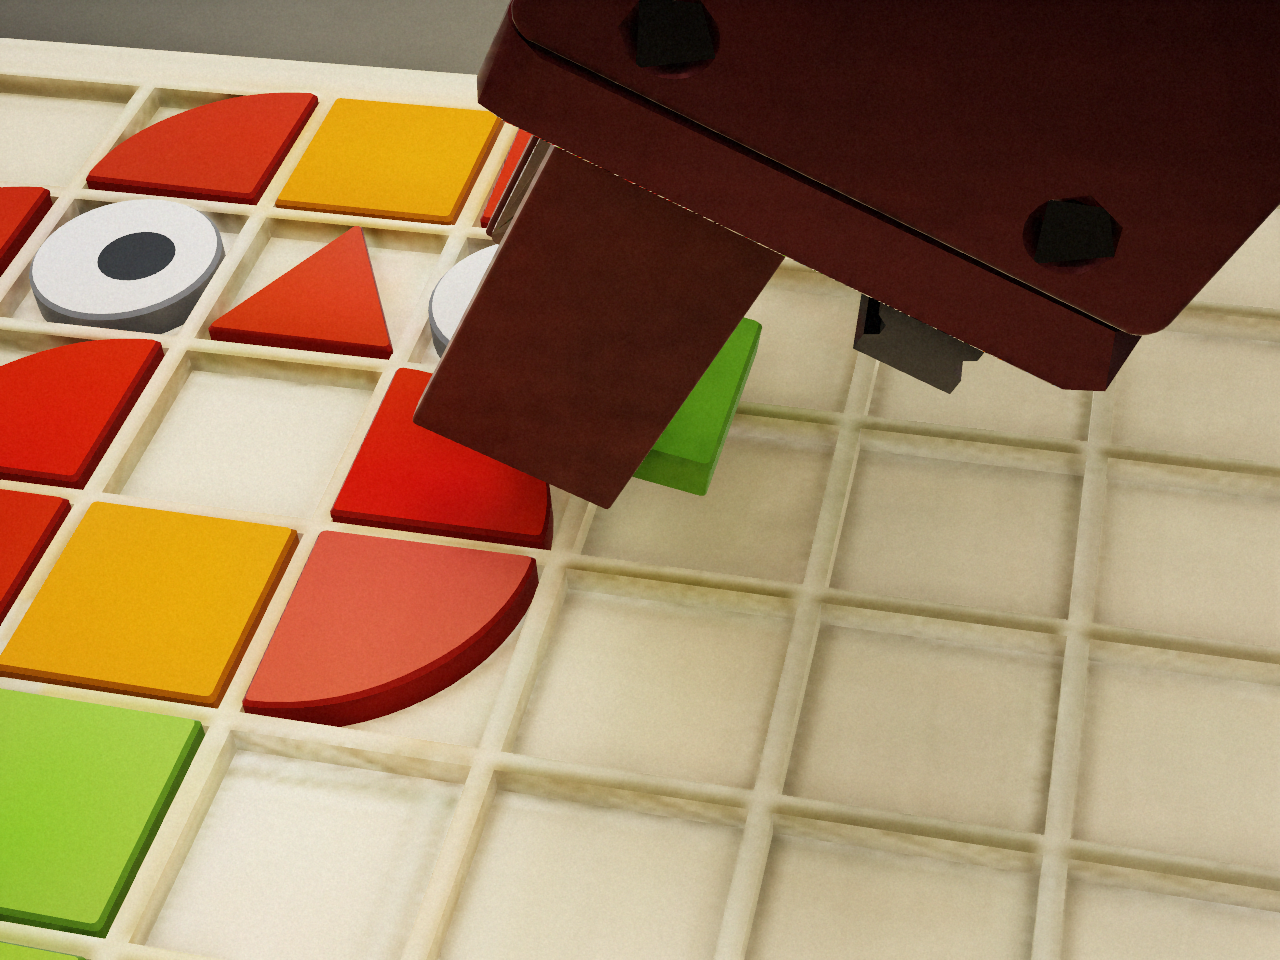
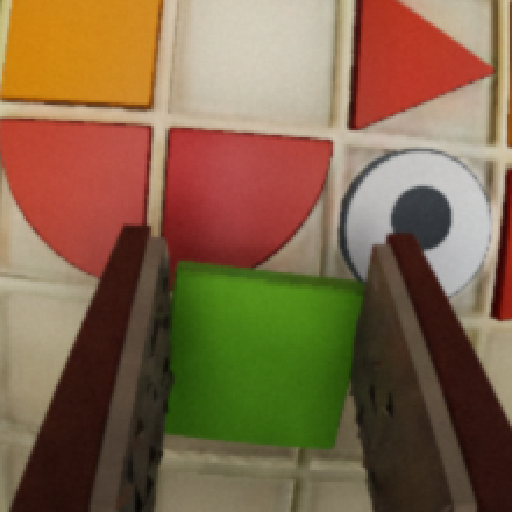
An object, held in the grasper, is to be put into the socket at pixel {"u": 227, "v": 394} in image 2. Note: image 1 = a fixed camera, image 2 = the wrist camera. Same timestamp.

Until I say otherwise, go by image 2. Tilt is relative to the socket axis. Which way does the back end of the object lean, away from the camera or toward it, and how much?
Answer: Away from the camera, 10 degrees.
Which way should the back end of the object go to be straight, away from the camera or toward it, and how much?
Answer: Toward the camera, 10 degrees.
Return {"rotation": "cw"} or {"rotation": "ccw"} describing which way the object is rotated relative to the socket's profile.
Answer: {"rotation": "cw"}
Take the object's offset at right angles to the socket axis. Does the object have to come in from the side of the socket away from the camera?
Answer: No
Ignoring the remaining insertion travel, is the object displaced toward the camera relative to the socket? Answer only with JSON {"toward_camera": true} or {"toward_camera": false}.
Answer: {"toward_camera": true}
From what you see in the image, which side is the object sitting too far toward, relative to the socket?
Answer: The right
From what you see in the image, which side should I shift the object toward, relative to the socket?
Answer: The left
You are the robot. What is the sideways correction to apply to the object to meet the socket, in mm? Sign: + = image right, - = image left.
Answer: -5 mm
